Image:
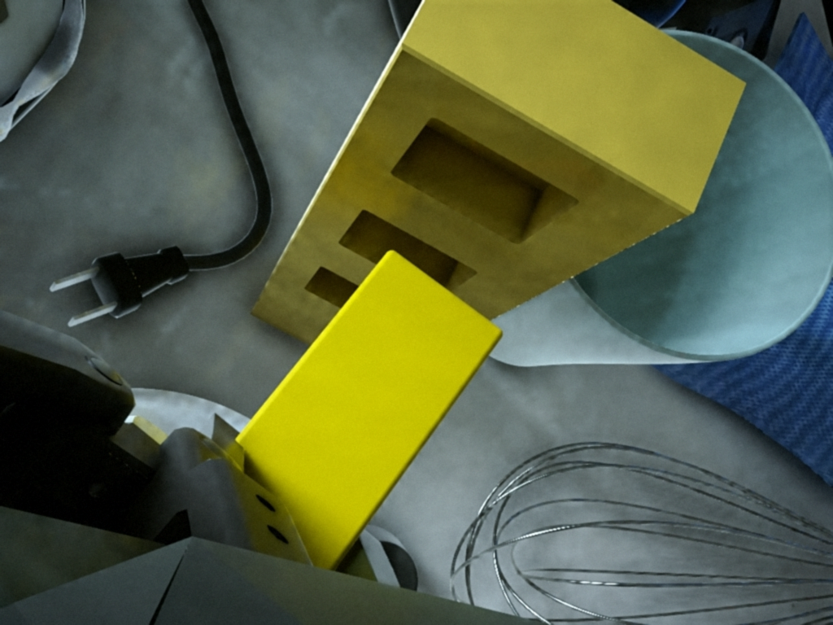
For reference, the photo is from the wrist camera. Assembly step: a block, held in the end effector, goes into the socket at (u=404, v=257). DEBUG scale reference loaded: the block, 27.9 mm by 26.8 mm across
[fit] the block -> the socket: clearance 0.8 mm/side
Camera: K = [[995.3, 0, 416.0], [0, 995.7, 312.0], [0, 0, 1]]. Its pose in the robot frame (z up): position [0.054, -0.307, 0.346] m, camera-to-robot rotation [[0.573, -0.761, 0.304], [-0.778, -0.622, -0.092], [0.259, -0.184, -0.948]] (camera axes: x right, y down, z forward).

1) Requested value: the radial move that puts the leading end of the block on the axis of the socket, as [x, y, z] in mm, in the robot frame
[-1.4, 7.2, -25.1]
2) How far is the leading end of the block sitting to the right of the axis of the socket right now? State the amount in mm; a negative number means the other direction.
10.8
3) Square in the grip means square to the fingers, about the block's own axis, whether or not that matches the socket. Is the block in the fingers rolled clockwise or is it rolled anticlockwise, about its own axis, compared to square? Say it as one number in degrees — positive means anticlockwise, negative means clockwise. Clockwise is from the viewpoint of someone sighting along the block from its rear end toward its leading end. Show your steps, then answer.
Across its leading end, its midline runs from [380, 273] to [487, 353]
Square in the fingers, that would run from [384, 268] to [482, 356]
So it's rolled about 14° anticlockwise
Answer: 14
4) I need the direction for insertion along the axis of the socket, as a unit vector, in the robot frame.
[0.98, 0.19, 0.00]
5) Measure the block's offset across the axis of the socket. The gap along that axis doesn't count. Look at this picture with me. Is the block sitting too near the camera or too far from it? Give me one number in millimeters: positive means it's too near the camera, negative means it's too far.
+23.8 mm
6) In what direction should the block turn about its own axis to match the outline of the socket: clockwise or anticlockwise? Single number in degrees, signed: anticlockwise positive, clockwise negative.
-8
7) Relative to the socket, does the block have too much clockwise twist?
No.
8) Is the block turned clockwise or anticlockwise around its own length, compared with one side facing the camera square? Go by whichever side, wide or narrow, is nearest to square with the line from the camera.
anticlockwise
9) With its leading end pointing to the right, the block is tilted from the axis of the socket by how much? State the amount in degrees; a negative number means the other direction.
11
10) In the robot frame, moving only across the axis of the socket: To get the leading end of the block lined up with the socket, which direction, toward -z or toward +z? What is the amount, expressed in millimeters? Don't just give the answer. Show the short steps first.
Move to the right ≈ -10.8 mm, along [0.19, -0.97, 0.14]
Move further from the camera ≈ 23.8 mm, along [0.03, -0.14, -0.99]
z: -10.8 × 0.14 + 23.8 × -0.99 = -25.1 mm
Answer: 25.1 mm -z
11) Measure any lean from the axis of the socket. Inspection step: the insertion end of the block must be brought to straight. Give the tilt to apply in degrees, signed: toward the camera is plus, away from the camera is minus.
6°
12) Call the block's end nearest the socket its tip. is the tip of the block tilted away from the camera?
yes
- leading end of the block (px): [433, 313]
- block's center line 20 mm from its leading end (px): [375, 389]
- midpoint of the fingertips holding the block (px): [260, 525]
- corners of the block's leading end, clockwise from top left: [391, 245], [506, 331], [471, 372], [369, 297]
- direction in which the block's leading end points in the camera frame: [0.57, -0.73, 0.38]
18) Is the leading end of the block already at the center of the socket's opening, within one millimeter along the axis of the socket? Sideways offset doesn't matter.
no
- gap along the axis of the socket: 16.1 mm
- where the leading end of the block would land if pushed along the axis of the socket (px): [466, 245]
